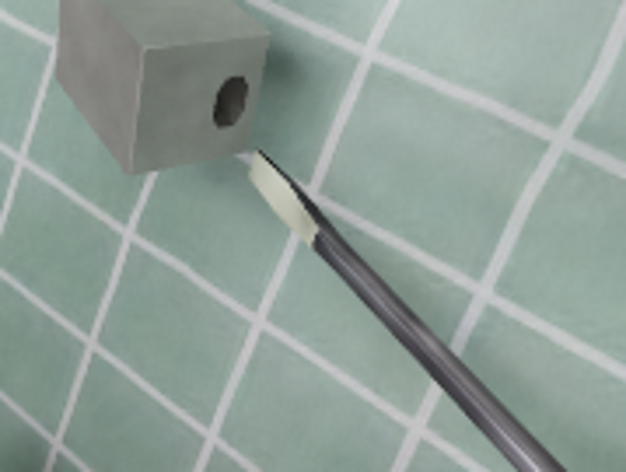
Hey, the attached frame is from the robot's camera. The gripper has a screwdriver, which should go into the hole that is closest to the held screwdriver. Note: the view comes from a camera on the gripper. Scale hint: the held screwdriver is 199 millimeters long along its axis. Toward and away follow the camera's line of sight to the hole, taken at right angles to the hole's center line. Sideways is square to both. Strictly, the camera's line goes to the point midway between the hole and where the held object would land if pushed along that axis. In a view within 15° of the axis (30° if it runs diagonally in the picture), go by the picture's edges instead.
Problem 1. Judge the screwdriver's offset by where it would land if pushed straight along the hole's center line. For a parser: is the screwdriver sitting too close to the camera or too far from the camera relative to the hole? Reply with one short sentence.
It is too far from the camera.
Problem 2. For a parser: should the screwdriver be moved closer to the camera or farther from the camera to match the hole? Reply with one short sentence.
It should be moved closer to the camera.
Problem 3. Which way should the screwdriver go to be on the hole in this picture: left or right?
right
